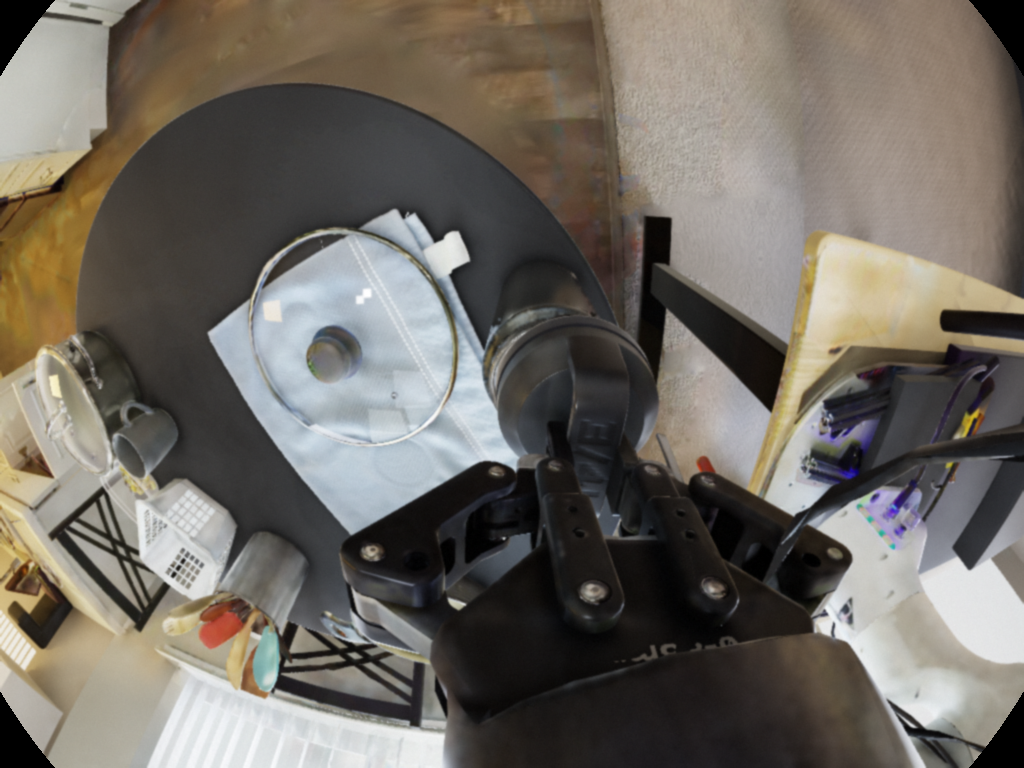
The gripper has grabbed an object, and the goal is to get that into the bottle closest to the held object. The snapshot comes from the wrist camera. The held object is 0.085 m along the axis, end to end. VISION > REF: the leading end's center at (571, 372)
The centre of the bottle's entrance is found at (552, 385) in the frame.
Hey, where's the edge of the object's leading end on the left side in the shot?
(511, 381)
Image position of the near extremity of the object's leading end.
(562, 314)
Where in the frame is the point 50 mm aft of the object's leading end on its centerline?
(580, 420)
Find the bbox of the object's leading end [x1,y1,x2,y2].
[510, 314, 631, 423]
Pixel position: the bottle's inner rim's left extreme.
(493, 395)
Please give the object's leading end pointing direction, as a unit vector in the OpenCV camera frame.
[0.05, -0.45, 0.89]
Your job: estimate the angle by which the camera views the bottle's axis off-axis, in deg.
26.5 degrees
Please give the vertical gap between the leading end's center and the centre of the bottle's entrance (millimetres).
7 mm
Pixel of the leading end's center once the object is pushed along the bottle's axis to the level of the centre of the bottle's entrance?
(570, 366)
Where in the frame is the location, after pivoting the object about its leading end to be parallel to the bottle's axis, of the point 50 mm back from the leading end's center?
(581, 418)
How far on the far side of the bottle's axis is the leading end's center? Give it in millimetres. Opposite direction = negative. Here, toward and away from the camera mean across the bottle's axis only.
-10
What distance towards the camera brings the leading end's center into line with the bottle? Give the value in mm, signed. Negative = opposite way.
-10
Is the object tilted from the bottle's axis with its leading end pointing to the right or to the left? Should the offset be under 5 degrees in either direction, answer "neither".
neither
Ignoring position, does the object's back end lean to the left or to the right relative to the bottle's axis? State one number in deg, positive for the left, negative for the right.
0.6
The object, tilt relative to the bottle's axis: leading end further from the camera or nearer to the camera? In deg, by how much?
Nearer, 0.7 degrees
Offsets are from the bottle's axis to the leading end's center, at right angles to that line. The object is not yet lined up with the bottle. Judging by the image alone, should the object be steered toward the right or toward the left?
Toward the left
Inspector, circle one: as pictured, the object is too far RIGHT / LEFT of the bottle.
Right
